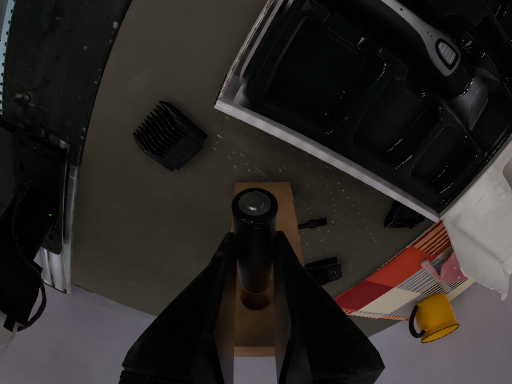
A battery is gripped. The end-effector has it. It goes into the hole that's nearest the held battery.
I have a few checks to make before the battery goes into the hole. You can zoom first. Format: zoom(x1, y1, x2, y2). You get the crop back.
zoom(190, 190, 330, 330)
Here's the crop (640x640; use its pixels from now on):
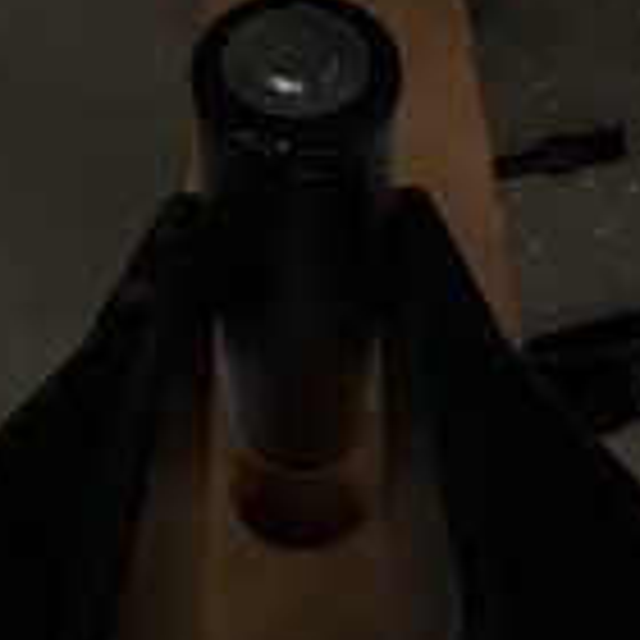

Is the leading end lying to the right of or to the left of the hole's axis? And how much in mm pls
0 mm

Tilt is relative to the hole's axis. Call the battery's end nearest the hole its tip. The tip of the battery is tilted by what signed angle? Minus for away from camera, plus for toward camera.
-4.8°

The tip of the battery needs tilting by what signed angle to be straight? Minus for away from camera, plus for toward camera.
+4.8°

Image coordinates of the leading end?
(300, 412)

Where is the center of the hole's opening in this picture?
(301, 485)

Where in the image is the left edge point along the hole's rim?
(229, 485)

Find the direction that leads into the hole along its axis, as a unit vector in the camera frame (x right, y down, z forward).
[0.01, 0.76, 0.64]

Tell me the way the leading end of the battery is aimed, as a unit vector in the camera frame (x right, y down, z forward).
[0.01, 0.71, 0.71]

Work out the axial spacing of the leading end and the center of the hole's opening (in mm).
18 mm

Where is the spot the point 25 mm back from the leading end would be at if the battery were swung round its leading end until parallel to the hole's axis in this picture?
(299, 299)

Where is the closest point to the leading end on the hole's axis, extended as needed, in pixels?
(301, 423)

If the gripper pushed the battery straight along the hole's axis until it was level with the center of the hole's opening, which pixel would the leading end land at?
(301, 475)
